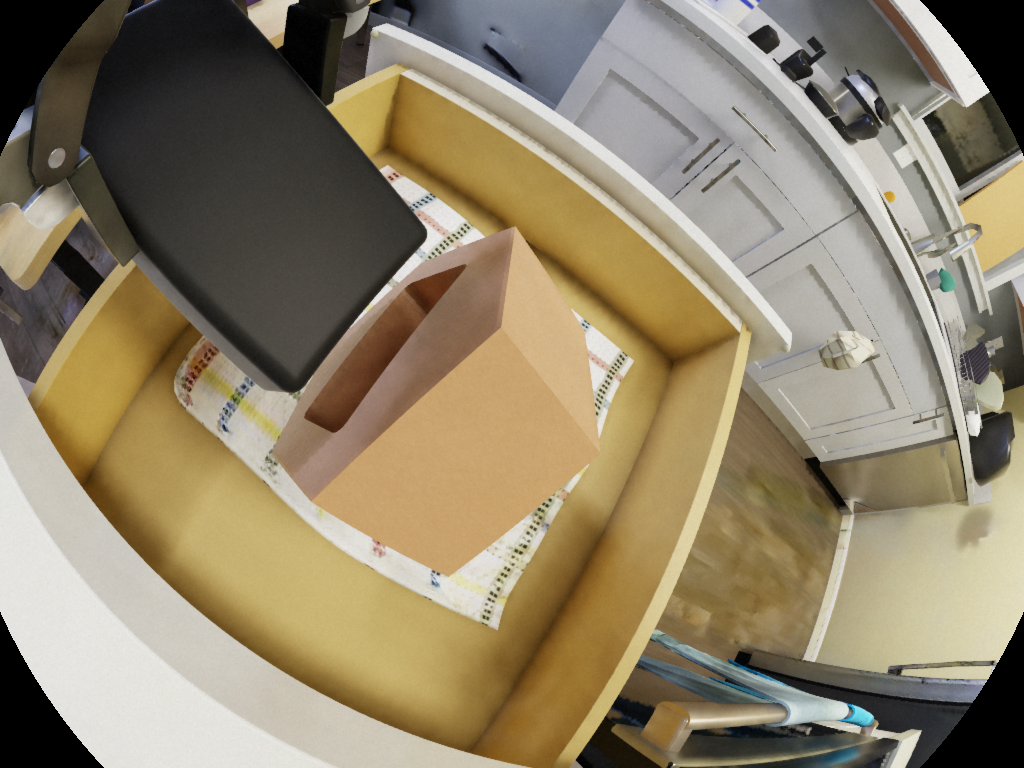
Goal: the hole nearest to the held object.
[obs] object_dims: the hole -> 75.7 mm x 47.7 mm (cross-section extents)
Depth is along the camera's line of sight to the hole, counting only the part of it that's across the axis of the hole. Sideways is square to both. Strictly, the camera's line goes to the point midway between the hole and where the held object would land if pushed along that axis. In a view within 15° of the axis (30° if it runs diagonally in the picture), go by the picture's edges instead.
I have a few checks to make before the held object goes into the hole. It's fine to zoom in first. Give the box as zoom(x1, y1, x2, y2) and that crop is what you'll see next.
zoom(70, 0, 660, 590)
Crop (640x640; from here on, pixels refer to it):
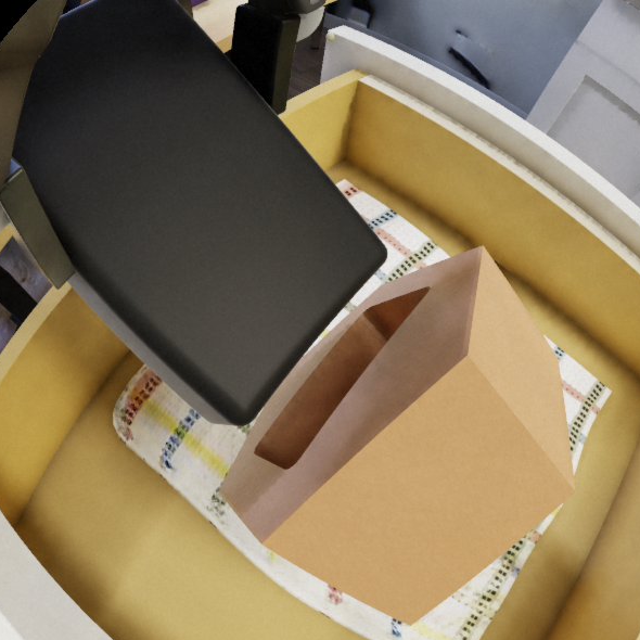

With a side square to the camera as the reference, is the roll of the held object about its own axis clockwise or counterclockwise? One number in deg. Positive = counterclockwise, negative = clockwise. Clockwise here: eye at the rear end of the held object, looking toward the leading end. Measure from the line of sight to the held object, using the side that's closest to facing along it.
21

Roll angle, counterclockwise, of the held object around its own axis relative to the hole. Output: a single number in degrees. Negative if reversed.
3

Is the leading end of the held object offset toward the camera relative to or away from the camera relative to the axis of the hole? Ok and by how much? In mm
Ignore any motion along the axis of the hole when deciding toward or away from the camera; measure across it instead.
Away, 1.6 mm

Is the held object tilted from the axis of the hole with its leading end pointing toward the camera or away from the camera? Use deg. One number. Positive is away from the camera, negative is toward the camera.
1
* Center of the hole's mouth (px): (335, 370)
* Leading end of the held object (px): (298, 341)
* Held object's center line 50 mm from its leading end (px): (197, 234)
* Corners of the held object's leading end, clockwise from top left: (332, 287), (394, 256), (249, 430), (218, 426)
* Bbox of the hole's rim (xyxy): [251, 283, 435, 472]
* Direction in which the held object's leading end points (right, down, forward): [0.54, 0.62, 0.57]
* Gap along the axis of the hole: 15.9 mm
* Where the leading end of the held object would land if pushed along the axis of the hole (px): (330, 373)
